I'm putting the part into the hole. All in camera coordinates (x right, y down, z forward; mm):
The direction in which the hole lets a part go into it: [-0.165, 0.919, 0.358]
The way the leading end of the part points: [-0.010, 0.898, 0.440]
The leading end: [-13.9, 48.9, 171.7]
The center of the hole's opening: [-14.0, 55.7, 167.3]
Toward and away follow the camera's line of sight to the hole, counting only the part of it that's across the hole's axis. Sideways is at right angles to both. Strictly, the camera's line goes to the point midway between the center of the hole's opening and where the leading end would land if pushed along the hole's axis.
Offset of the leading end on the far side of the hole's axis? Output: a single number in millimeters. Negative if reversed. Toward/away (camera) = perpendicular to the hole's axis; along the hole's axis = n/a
6.6

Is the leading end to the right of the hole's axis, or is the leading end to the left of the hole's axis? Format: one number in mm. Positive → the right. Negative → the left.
-0.8

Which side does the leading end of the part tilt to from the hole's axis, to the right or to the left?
right

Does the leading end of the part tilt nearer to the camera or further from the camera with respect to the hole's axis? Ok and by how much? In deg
5 deg further
